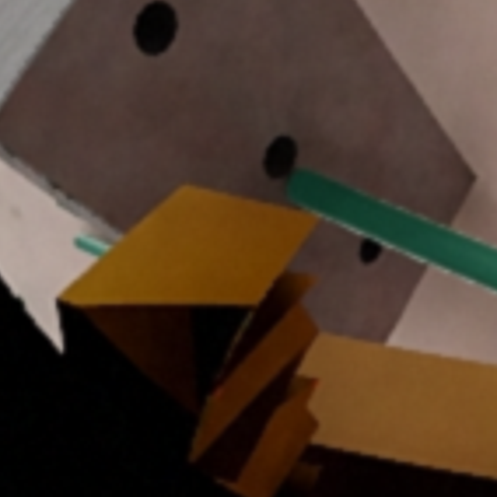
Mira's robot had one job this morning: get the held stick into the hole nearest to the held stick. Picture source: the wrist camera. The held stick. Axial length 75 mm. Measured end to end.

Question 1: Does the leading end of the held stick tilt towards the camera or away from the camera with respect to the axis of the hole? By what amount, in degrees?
towards, 2°
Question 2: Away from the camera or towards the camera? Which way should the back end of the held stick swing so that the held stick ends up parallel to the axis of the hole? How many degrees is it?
towards, 2°
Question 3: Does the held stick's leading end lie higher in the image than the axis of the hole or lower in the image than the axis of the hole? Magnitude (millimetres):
lower, 2.5 mm
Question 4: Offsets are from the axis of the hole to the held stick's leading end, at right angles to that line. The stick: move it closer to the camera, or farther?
Closer
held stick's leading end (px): (297, 184)
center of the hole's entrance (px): (280, 157)
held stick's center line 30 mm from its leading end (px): (476, 261)
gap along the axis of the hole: 2.4 mm
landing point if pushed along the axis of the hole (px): (285, 179)
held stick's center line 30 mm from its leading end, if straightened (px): (473, 258)
